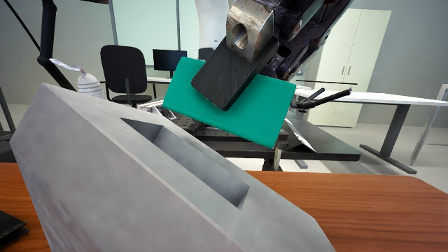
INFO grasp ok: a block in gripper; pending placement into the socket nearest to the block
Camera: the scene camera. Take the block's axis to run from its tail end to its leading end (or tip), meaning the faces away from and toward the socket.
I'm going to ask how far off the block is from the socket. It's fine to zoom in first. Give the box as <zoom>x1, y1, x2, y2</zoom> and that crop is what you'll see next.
<zoom>40, 22, 270, 252</zoom>
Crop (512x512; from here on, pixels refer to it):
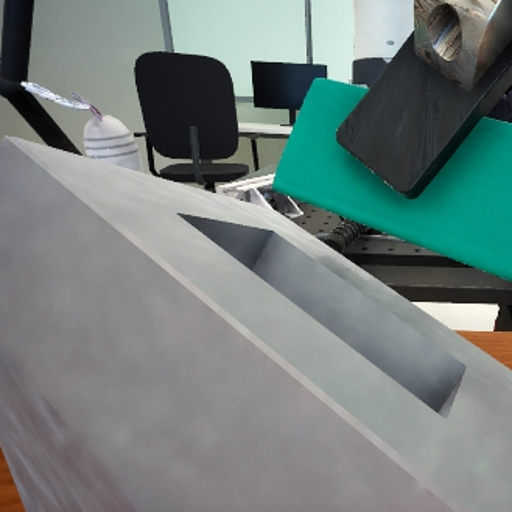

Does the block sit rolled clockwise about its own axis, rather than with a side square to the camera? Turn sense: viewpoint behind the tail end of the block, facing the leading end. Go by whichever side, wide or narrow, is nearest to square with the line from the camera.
yes

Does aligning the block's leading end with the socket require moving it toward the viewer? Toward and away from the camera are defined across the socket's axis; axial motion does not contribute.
yes

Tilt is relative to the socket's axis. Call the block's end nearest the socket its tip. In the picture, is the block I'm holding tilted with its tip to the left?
No

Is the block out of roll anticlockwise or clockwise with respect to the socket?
clockwise

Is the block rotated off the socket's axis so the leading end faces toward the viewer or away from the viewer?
toward

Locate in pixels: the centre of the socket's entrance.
(332, 295)

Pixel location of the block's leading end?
(398, 237)

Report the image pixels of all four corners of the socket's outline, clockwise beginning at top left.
(171, 211), (272, 230), (467, 366), (446, 420)

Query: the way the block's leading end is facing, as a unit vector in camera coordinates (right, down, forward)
[-0.35, 0.93, -0.01]

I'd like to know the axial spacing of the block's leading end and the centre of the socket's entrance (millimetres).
17 mm

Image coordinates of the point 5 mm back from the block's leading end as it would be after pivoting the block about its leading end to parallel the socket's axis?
(408, 220)

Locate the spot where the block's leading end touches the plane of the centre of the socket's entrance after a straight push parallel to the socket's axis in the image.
(362, 297)
